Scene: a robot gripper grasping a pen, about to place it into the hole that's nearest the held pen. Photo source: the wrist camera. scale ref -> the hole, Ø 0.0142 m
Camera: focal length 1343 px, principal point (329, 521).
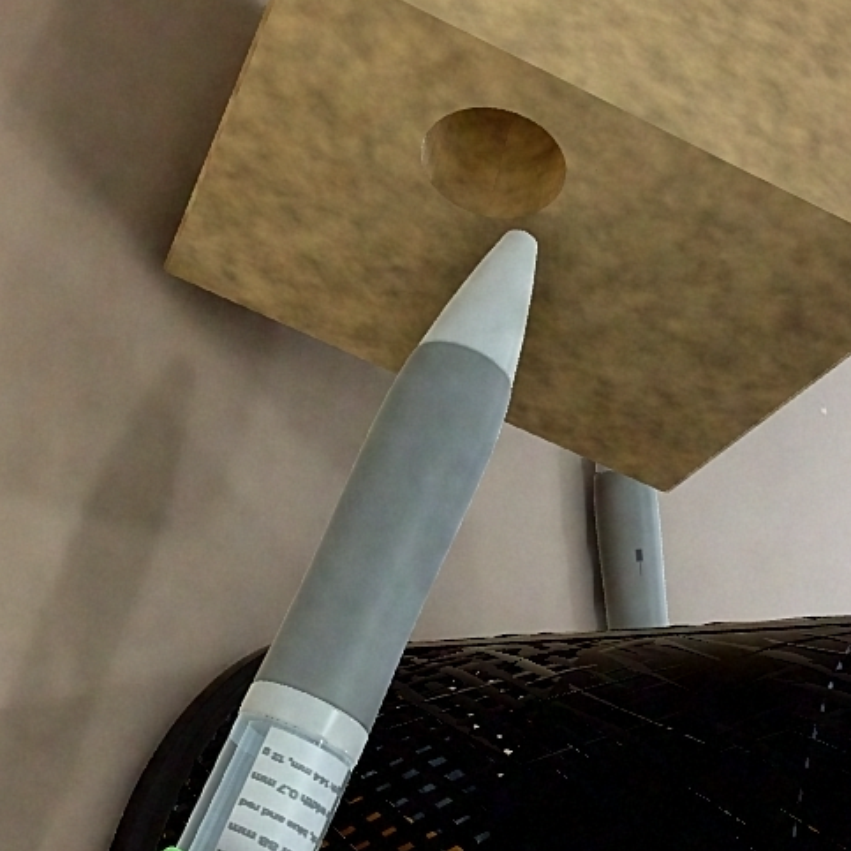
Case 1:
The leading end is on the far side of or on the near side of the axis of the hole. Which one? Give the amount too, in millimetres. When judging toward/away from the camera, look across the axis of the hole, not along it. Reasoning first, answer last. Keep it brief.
Leading end at (521, 240), hole at (492, 165)
Gap along the axis ≈ 5.2 mm
Pushed straight in, it lands at (531, 201)
Its miss has a component of 25.7 px to the far side
Scale that way ≈ 7.45 px/mm
Offset = 25.7 / 7.45 = 3.4 mm
Final answer: 3.4 mm to the far side
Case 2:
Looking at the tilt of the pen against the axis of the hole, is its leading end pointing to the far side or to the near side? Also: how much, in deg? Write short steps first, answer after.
If it were straight, the pen would be seen about 48° from end-on
It's seen about 56° from end-on
Its tail end leans 56 - 48 = 8° to the far side, so its leading end points to the near side
Final answer: 8° to the near side
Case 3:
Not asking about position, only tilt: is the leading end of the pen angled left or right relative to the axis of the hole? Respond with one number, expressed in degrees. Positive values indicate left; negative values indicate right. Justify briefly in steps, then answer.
Leading end at (521, 240)
50 mm back along its center line: (310, 705)
If it were straight, that would be at (399, 710)
The difference has a component of 87.9 px left
At about 12.35 px/mm, that's 87.9 / 12.35 = 7.1 mm
Its tail end leans asin(7.1 / 50) = 8° that way, so its leading end points right
Final answer: -8
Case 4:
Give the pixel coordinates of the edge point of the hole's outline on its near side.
(506, 109)
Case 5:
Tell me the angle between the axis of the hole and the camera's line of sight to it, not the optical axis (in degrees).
45
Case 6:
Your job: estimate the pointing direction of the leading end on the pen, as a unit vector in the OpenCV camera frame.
[0.40, -0.85, 0.34]
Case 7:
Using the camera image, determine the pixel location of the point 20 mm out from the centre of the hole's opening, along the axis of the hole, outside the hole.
(447, 324)
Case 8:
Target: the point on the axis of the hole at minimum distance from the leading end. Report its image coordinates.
(481, 203)
